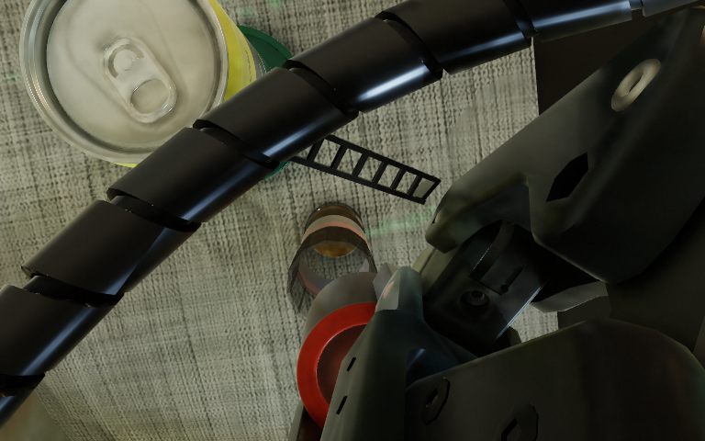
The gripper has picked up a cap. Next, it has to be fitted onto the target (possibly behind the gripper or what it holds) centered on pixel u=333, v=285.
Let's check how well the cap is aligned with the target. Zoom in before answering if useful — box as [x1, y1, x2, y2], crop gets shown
[270, 210, 500, 440]
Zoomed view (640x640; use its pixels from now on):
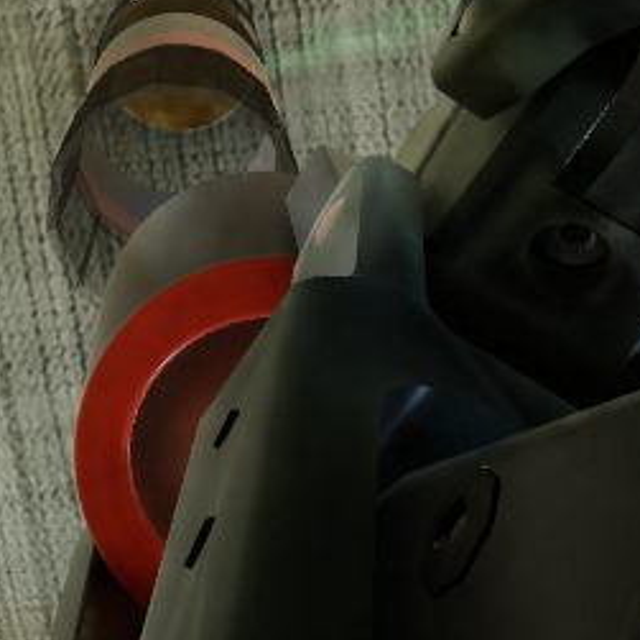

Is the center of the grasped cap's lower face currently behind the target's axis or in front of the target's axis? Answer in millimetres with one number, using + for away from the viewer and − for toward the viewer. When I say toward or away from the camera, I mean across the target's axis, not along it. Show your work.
Leading end at (263, 331), target at (175, 210)
Gap along the axis ≈ 12.6 mm
Pushed straight on, it lands at (258, 296)
Its miss has a component of 89.8 px away from the viewer
Scale that way ≈ 7.65 px/mm
Offset = 89.8 / 7.65 = 11.7 mm
Answer: 11.7

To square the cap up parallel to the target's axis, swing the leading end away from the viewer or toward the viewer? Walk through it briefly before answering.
Leading end at (263, 331)
10 mm back along its center line: (266, 358)
If it were straight, that would be at (268, 363)
The difference has a component of 5.5 px toward the viewer
At about 8.65 px/mm, that's 5.5 / 8.65 = 0.6 mm
Its back end leans asin(0.6 / 10) = 3° that way, so its leading end points away from the viewer
Answer: toward
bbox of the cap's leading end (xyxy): [100, 170, 426, 489]
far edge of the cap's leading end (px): (271, 491)
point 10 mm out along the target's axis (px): (174, 233)
